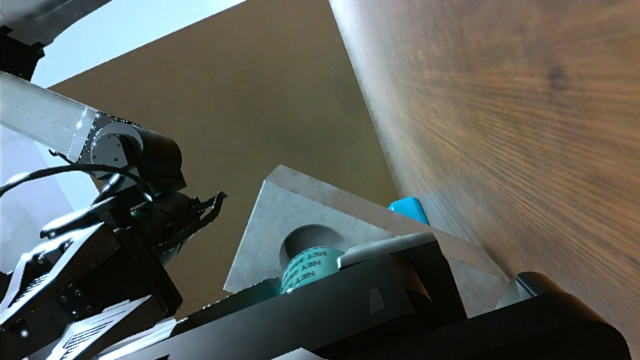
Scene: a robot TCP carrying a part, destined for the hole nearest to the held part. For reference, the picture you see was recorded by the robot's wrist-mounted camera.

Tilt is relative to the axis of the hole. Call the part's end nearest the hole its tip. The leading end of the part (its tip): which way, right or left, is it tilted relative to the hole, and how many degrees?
Left, 3°
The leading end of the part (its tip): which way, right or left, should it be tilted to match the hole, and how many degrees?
Right, 3°
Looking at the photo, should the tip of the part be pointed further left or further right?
It should be pointed further right.
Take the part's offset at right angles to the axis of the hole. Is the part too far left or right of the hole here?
right
